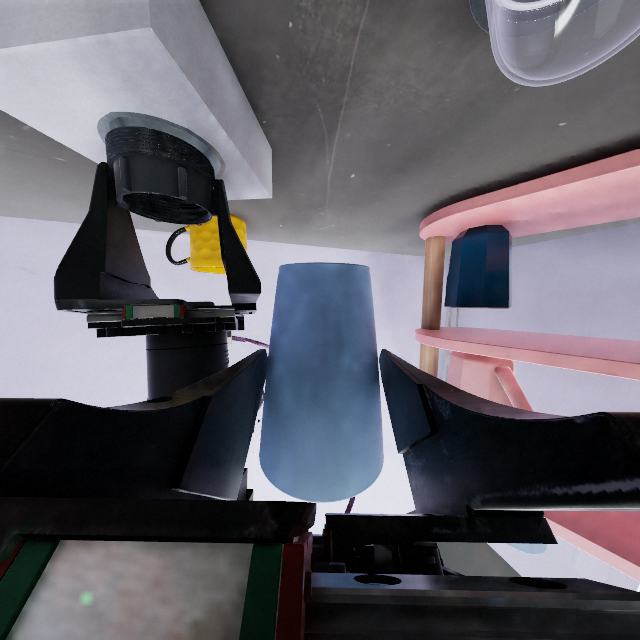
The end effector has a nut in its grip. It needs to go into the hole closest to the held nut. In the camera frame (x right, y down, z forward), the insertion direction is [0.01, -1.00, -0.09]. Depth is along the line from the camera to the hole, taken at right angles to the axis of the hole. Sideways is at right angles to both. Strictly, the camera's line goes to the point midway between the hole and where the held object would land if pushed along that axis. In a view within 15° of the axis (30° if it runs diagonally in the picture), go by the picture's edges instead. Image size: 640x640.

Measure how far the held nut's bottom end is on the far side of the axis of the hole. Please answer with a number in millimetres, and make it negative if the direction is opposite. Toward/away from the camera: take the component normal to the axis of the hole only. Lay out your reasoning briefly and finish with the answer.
Leading end at (165, 159), hole at (169, 155)
Gap along the axis ≈ 0.7 mm
Pushed straight in, it lands at (165, 157)
Its miss has a component of 4.2 px away from the camera
Scale that way ≈ 0.85 px/mm
Offset = 4.2 / 0.85 = 4.9 mm
Answer: 4.9

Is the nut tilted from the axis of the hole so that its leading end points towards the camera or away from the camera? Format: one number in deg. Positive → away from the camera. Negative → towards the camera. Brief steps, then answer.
Leading end at (165, 159)
30 mm back along its center line: (168, 207)
If it were straight, that would be at (167, 207)
The difference has a component of 0.3 px towards the camera
At about 0.53 px/mm, that's 0.3 / 0.53 = 0.6 mm
Its tail end leans asin(0.6 / 30) = 1° that way, so its leading end points away from the camera
Answer: 1

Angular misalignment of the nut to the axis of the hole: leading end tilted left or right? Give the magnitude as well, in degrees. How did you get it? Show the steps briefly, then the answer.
Leading end at (165, 159)
30 mm back along its center line: (168, 207)
If it were straight, that would be at (167, 207)
The difference has a component of 0.6 px right
At about 1.89 px/mm, that's 0.6 / 1.89 = 0.3 mm
Its tail end leans asin(0.3 / 30) = 1° that way, so its leading end points left
Answer: Left, 1 deg

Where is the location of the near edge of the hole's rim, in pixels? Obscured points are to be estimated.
(168, 124)

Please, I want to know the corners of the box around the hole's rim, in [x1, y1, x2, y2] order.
[105, 116, 220, 180]

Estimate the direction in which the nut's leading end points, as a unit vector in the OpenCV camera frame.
[-0.01, -1.00, -0.08]
